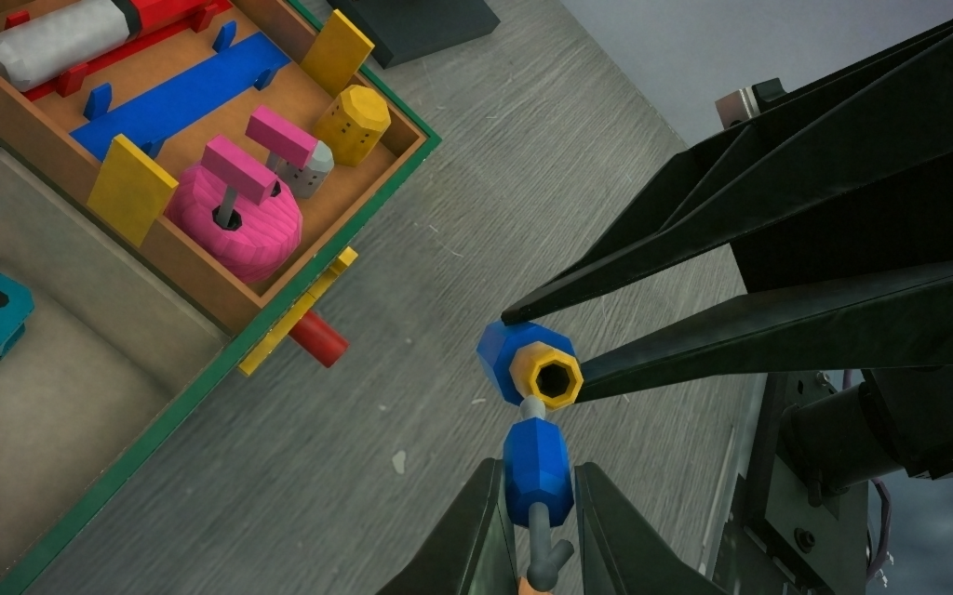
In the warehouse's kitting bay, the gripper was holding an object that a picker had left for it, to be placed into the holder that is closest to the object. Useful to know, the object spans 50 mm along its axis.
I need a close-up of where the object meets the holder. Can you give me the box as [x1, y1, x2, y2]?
[420, 340, 580, 500]
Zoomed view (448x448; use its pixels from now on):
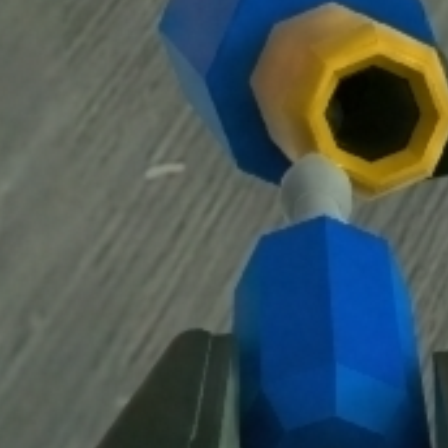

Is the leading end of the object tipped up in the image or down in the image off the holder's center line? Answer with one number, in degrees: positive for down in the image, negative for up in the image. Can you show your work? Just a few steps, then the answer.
Leading end at (313, 163)
30 mm back along its center line: (329, 418)
If it were straight, that would be at (402, 282)
The difference has a component of 140.9 px down in the image
At about 20.1 px/mm, that's 140.9 / 20.1 = 7.0 mm
Its tail end leans asin(7.0 / 30) = 13° that way, so its leading end points up in the image
Final answer: -13

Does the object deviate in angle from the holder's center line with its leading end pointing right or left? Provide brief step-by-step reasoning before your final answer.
Leading end at (313, 163)
30 mm back along its center line: (329, 418)
If it were straight, that would be at (402, 282)
The difference has a component of 69.4 px left
At about 20.2 px/mm, that's 69.4 / 20.2 = 3.4 mm
Its tail end leans asin(3.4 / 30) = 7° that way, so its leading end points right
Final answer: Right

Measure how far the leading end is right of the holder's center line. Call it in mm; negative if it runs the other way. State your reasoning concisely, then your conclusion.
Leading end at (313, 163), holder at (376, 115)
Gap along the axis ≈ 1.3 mm
Pushed straight in, it lands at (310, 159)
Its miss has a component of 65.6 px left
Scale that way ≈ 15.4 px/mm
Offset = 65.6 / 15.4 = 4.3 mm
Final answer: -4.3

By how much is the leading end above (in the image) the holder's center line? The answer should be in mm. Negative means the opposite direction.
-2.8

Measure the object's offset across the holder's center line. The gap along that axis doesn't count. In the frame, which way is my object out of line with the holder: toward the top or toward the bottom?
bottom

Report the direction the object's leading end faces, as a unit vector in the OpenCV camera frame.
[0.05, -0.28, 0.96]
